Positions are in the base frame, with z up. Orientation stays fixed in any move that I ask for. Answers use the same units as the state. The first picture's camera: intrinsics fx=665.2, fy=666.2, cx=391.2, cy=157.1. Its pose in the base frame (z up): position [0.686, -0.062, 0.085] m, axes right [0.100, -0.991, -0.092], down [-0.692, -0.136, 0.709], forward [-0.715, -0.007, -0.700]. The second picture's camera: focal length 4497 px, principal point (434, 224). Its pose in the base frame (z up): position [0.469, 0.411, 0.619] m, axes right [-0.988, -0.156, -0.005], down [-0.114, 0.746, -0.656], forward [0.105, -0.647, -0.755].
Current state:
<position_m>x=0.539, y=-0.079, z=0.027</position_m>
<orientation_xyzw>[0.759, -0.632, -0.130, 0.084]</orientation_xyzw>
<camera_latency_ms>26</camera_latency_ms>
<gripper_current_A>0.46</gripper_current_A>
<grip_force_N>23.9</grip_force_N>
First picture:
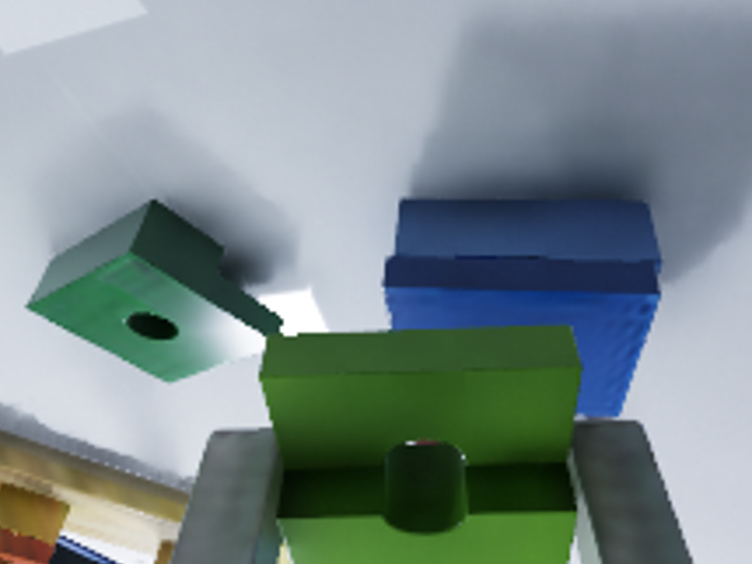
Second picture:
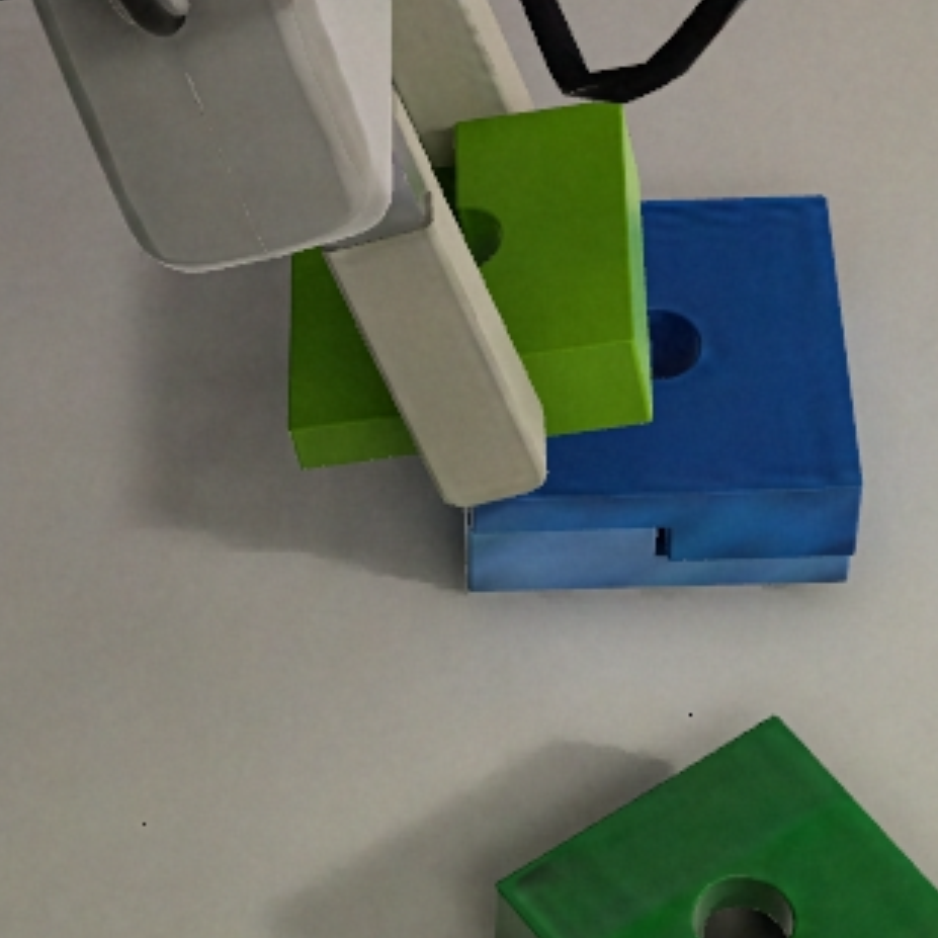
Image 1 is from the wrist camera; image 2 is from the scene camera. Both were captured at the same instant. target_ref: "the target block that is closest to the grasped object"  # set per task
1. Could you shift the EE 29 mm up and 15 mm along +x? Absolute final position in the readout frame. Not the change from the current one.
x=0.554, y=-0.079, z=0.056
